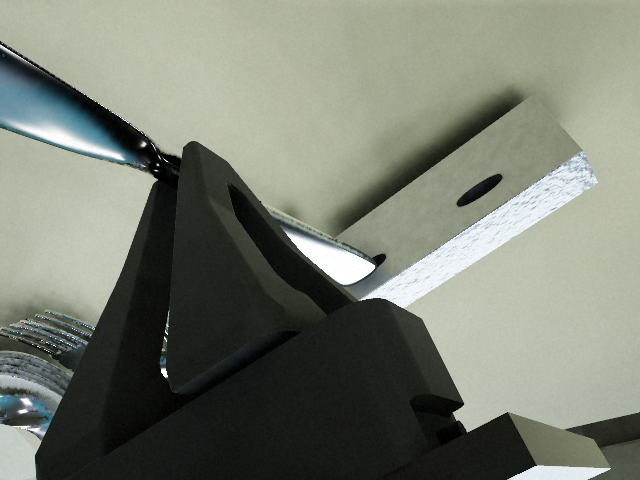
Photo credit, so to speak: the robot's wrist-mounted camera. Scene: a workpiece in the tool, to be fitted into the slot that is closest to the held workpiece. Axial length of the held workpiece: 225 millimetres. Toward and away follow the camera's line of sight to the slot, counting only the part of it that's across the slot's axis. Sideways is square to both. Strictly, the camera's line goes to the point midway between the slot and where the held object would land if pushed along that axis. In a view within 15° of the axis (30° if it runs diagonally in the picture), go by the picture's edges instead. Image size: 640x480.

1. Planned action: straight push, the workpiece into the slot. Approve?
Not yet. Tilt the workpiece's rear end 5° to the far side, pivoting on its leading end. Shift the workpiece 4 mm toward the top of the picture and 2 mm to the far side. Then push it straight in.
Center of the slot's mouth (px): [366, 268]
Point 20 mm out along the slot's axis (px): [339, 250]
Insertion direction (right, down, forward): [0.56, 0.37, 0.74]
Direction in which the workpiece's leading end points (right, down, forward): [0.52, 0.31, 0.80]
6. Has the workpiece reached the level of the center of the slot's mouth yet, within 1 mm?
Yes
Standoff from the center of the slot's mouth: 0 mm
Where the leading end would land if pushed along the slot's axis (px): [364, 277]
